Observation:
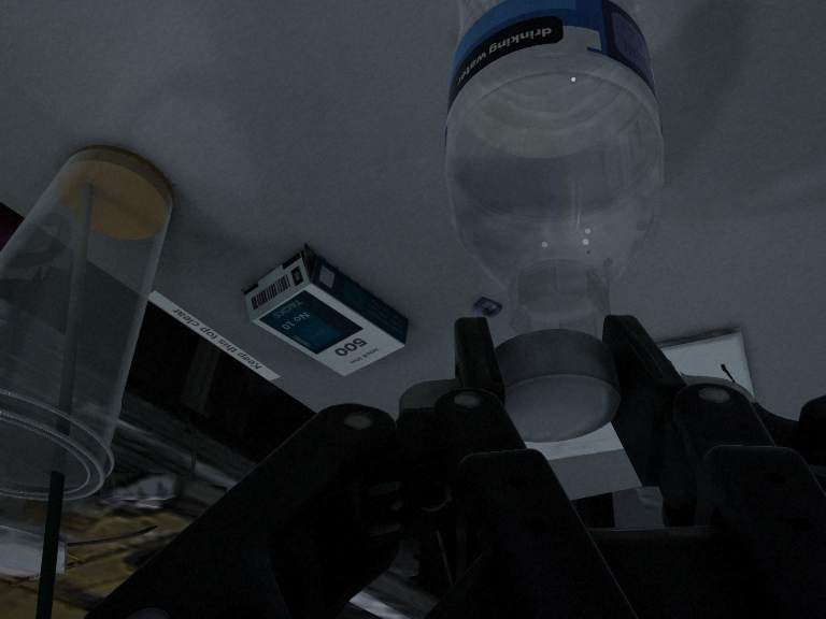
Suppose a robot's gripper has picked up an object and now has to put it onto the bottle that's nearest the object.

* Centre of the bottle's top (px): [559, 320]
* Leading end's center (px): [545, 365]
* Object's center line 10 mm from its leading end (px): [551, 404]
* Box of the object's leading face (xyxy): [480, 326, 613, 399]
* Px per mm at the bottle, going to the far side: 2.5
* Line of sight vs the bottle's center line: 53°
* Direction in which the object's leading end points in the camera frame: [-0.02, -0.79, 0.61]
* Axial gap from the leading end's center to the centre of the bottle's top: 15.6 mm
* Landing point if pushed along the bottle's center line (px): [544, 310]
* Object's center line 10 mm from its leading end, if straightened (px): [547, 404]

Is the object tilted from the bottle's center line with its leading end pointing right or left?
Left

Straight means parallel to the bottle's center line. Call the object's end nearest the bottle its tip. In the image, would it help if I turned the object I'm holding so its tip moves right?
Yes

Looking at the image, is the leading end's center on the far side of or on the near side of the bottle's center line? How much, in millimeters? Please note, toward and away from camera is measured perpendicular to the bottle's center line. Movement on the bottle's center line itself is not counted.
4.2 mm to the near side
